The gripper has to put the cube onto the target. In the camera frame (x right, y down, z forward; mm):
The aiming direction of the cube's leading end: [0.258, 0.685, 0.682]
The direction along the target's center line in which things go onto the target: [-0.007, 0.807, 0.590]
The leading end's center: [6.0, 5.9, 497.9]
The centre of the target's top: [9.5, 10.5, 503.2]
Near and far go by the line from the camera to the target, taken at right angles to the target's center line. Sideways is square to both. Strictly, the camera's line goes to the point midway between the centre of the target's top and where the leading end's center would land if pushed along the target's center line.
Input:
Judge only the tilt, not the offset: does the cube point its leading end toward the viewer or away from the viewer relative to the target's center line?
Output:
Away
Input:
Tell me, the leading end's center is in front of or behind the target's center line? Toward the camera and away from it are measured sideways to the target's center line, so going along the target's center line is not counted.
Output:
In front
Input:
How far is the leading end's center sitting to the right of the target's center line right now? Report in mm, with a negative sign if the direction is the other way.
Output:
-3.5
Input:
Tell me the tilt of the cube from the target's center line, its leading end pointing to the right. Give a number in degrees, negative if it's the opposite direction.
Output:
+15
